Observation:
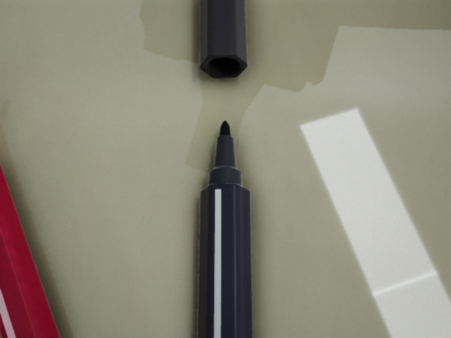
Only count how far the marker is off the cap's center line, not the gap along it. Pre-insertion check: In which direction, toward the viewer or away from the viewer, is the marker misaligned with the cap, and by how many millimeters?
Away from the viewer, 2.4 mm
